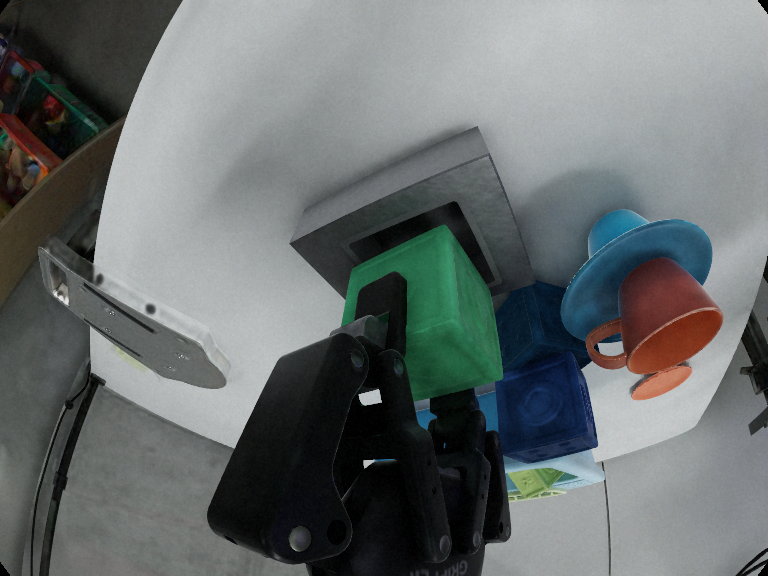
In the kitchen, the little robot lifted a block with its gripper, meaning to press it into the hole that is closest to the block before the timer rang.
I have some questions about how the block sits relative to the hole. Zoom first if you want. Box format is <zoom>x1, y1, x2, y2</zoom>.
<zoom>290, 140, 570, 420</zoom>
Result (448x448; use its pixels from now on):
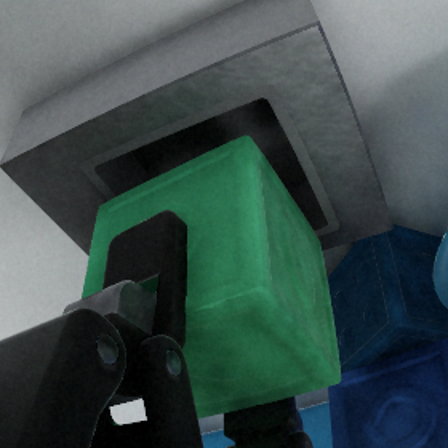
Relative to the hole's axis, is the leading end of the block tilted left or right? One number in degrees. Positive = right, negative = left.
-1.5
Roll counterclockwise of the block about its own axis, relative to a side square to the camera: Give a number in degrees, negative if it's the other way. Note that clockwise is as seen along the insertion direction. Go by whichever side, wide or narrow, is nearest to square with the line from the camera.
+29.2
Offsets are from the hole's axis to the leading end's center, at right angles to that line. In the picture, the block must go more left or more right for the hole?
More right
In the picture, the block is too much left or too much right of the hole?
Too much left
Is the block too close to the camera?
No.
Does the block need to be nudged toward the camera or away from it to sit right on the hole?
Toward it
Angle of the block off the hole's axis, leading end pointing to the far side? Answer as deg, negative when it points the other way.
+0.3
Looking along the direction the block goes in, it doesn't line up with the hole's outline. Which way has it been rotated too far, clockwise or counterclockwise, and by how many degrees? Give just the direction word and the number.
counterclockwise 4.5
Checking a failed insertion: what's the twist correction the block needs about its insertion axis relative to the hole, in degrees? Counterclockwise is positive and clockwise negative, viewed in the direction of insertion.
-4.5°
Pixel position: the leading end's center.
x=213, y=222
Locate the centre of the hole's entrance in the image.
x=216, y=197
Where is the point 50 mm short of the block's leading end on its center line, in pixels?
x=216, y=360
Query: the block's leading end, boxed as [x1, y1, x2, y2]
[96, 129, 321, 289]
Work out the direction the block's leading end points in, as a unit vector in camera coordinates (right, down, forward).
[0.06, -0.74, 0.66]
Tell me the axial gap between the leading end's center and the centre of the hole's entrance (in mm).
2.2 mm
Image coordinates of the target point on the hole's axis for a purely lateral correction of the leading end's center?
x=216, y=202
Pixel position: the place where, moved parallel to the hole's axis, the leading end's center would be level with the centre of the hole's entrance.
x=213, y=217
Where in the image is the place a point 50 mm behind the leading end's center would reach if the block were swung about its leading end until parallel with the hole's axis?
x=211, y=361
